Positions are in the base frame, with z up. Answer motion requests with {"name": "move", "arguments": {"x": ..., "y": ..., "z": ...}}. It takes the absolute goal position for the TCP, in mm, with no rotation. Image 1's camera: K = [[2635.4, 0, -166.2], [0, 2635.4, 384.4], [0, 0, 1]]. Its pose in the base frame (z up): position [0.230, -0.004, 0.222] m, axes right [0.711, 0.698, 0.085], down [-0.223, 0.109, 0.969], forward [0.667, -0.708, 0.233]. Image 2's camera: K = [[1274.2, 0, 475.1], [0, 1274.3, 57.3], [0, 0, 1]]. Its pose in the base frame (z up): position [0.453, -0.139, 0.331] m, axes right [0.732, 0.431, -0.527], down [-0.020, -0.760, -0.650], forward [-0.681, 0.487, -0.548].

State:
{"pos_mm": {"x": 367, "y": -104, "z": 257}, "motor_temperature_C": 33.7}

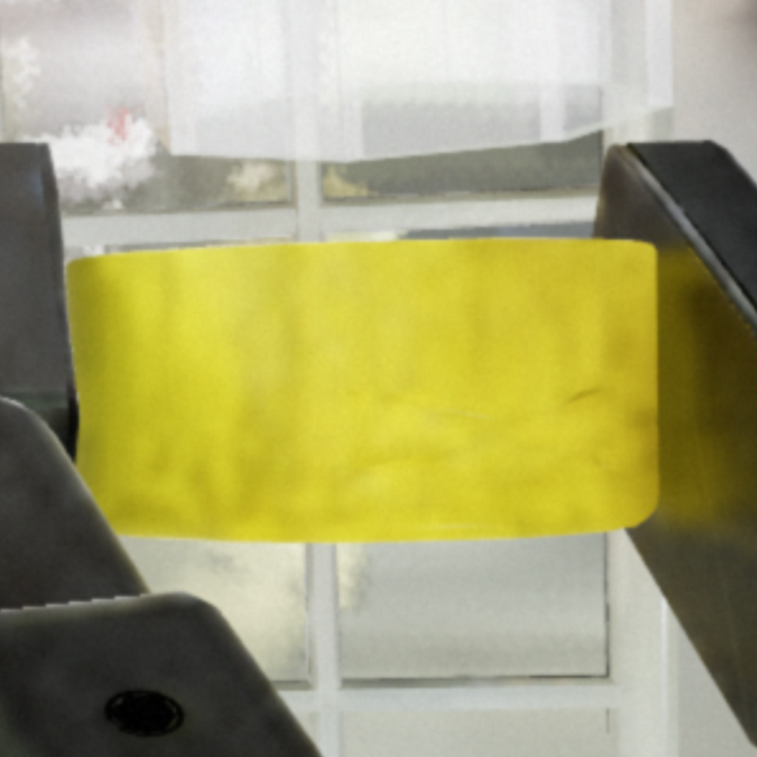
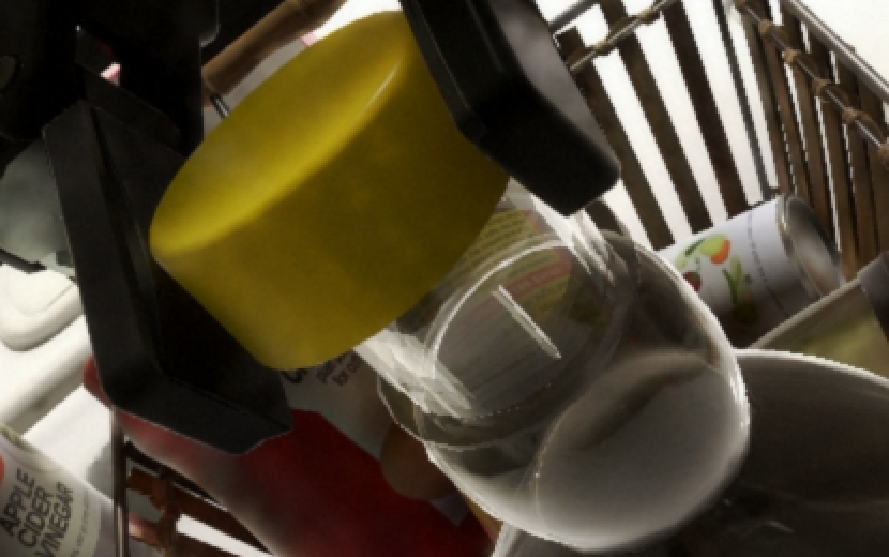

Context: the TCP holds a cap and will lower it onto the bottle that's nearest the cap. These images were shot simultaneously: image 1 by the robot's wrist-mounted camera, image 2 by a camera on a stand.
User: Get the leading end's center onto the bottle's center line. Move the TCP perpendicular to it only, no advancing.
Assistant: {"name": "move", "arguments": {"x": 363, "y": -98, "z": 257}}

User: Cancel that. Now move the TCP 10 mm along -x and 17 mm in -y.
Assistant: {"name": "move", "arguments": {"x": 357, "y": -121, "z": 257}}
